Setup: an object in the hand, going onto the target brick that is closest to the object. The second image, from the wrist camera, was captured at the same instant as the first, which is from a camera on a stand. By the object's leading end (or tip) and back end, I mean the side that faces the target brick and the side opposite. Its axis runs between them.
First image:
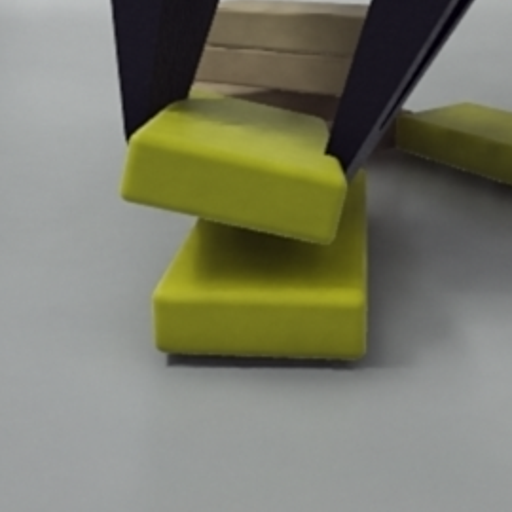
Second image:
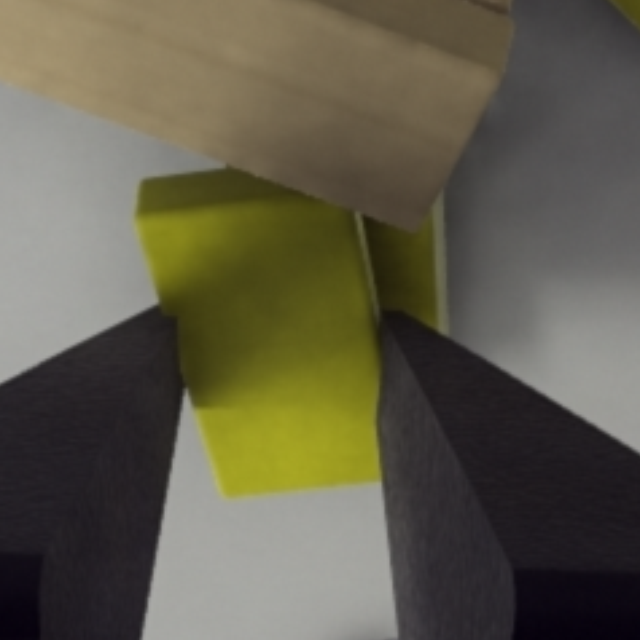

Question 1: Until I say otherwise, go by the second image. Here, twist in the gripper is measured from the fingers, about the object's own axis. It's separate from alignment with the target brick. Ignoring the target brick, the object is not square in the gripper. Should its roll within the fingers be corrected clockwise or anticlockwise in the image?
Clockwise
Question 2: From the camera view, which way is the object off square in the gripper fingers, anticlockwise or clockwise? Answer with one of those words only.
anticlockwise
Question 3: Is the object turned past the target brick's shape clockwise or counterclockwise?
counterclockwise
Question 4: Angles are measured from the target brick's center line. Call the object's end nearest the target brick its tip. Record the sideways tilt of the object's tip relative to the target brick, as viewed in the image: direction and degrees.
Left, 10°
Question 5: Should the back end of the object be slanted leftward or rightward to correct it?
It should be slanted leftward.
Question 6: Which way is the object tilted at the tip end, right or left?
Left
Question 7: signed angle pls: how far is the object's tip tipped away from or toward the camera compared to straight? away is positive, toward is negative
+10°
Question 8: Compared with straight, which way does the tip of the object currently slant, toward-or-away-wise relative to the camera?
Away from the camera
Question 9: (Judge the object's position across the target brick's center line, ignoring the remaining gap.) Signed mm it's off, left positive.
5.0 mm
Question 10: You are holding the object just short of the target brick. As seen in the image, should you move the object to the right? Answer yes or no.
Yes
